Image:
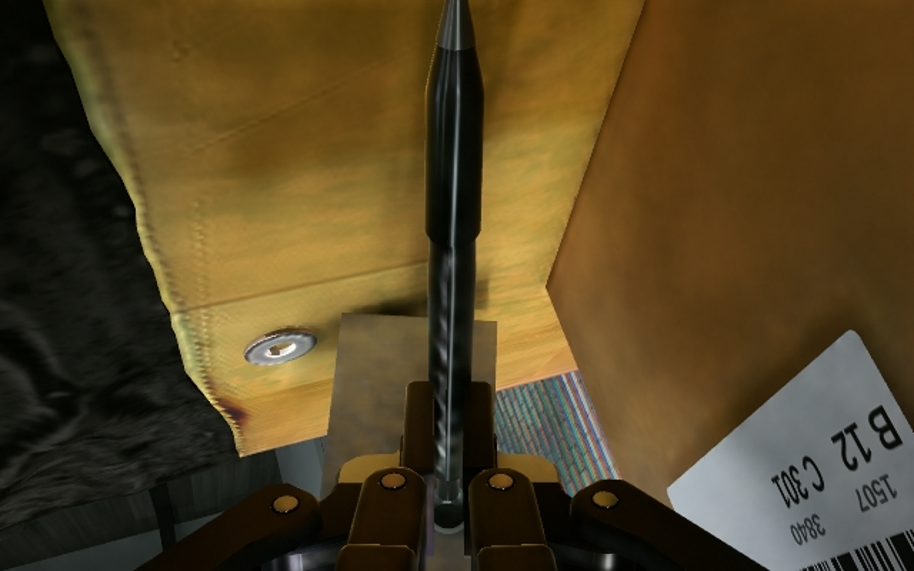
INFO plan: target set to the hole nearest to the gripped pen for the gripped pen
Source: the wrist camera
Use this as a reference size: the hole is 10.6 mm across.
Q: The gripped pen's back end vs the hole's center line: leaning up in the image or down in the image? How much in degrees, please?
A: Up, 20°
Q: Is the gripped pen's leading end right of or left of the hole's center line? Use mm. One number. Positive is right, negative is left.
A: -0.1
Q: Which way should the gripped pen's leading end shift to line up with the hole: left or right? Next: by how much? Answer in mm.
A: Right, 0.1 mm
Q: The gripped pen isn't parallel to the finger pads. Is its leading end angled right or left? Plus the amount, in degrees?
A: Left, 1°
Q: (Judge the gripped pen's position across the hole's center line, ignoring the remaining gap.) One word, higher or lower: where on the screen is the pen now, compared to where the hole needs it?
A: higher
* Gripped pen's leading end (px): [448, 491]
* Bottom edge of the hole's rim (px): [448, 528]
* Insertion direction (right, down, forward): [-0.02, 0.43, 0.90]
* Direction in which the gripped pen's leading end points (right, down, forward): [-0.02, 0.72, 0.70]
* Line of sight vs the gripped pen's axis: 32°
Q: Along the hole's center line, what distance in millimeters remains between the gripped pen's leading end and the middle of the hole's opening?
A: Can't tell exactly when looking along the axis: about 0 to 15 mm. A look from the side would settle it.
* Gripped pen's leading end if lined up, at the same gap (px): [448, 507]
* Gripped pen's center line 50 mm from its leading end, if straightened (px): [451, 445]
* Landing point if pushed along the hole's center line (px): [448, 493]
